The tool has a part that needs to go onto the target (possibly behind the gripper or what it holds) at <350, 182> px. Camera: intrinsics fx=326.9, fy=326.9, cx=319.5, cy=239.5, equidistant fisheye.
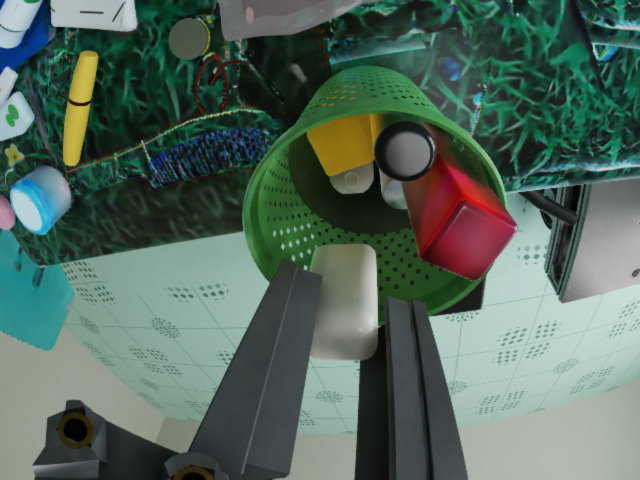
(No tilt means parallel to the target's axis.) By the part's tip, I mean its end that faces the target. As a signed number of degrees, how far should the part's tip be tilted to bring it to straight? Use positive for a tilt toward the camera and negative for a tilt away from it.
+5°
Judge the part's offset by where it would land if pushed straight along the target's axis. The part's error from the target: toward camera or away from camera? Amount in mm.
Away from camera, 8 mm.
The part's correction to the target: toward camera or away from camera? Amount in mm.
Toward camera, 8 mm.
